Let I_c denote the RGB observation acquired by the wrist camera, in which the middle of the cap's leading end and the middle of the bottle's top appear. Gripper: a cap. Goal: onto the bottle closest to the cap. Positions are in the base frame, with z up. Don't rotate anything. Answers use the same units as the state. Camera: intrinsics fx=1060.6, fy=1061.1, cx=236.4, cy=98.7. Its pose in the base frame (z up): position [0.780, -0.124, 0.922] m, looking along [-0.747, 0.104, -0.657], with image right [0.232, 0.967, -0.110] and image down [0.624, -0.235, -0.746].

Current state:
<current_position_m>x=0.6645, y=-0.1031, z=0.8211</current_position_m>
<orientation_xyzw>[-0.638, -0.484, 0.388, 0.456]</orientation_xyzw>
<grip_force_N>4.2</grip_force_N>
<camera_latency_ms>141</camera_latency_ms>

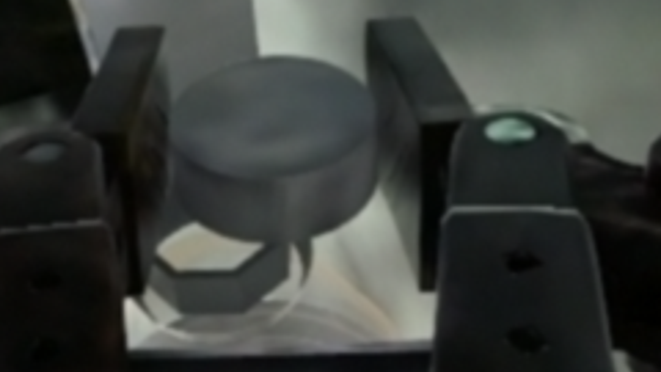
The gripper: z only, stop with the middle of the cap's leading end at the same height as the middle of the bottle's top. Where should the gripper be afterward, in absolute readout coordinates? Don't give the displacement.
x=0.6645, y=-0.1031, z=0.8176
